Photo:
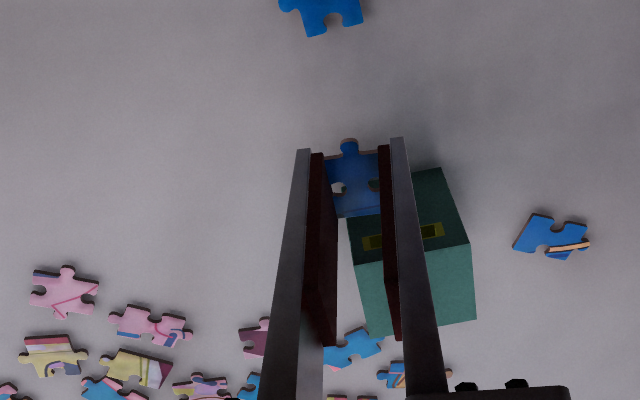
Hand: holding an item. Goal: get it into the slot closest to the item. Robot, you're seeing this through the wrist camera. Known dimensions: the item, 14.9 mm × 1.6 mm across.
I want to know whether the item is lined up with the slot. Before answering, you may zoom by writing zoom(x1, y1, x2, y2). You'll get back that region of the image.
zoom(230, 50, 490, 310)
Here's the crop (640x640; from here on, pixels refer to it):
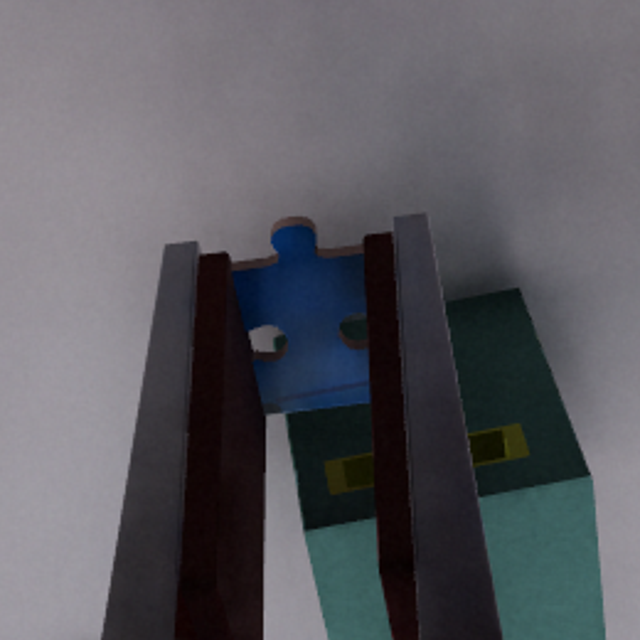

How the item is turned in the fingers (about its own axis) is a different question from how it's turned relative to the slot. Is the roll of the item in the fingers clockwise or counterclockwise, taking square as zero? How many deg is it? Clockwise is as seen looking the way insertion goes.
counterclockwise, 2°

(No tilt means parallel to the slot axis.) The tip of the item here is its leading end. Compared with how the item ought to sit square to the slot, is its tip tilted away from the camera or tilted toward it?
Away from the camera

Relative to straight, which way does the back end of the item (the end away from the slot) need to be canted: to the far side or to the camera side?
Far side

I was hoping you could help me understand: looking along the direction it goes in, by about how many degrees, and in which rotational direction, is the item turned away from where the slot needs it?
6° clockwise

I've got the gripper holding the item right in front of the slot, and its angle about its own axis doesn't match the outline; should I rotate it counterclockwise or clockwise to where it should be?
Rotate it 6° counterclockwise.

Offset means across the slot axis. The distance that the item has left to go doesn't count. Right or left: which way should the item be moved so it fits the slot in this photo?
right

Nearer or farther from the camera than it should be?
farther

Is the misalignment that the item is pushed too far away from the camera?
Yes

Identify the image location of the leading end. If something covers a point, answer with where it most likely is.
x=327, y=403

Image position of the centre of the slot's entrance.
x=425, y=458

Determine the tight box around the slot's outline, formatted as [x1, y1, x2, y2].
[342, 429, 511, 488]

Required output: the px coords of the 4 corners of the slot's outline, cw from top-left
x=342, y=461, x=502, y=429, x=511, y=456, x=347, y=488

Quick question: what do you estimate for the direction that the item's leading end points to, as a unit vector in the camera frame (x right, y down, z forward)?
[0.18, 0.73, 0.66]

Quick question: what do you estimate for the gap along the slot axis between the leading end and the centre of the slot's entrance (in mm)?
8.0 mm

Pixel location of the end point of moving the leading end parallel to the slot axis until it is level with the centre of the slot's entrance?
x=338, y=458

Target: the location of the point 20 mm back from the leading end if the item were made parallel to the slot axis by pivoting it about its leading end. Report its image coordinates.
x=296, y=251

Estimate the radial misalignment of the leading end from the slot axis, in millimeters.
9.7 mm
